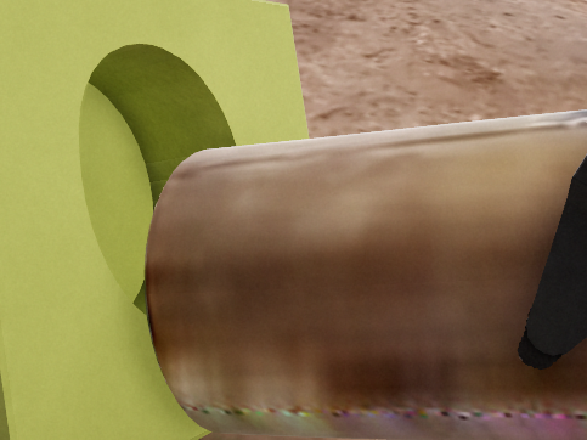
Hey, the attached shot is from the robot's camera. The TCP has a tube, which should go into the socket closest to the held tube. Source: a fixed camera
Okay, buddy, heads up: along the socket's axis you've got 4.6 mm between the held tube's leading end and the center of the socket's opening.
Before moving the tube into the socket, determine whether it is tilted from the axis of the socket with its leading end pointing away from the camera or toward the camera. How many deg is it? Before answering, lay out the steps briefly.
Leading end at (216, 290)
50 mm back along its center line: (423, 284)
If it were straight, that would be at (419, 270)
The difference has a component of 2.9 px away from the camera
At about 1.8 px/mm, that's 2.9 / 1.8 = 1.6 mm
Its tail end leans asin(1.6 / 50) = 2° that way, so its leading end points toward the camera
Answer: 2 degrees toward

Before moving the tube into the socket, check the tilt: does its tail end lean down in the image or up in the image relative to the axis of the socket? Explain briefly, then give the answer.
Leading end at (216, 290)
50 mm back along its center line: (423, 284)
If it were straight, that would be at (419, 270)
The difference has a component of 15.0 px down in the image
At about 4.87 px/mm, that's 15.0 / 4.87 = 3.1 mm
Its tail end leans asin(3.1 / 50) = 4° that way, so its leading end points up in the image
Answer: Down

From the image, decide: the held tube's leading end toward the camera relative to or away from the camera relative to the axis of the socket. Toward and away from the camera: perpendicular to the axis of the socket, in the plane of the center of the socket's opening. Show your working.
Leading end at (216, 290), socket at (169, 184)
Gap along the axis ≈ 4.6 mm
Pushed straight in, it lands at (200, 291)
Its miss has a component of 17.4 px away from the camera
Scale that way ≈ 2.44 px/mm
Offset = 17.4 / 2.44 = 7.1 mm
Answer: Away

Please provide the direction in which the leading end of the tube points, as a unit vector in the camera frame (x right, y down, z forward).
[-0.87, 0.09, 0.48]

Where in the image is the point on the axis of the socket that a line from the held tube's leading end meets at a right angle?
(185, 181)
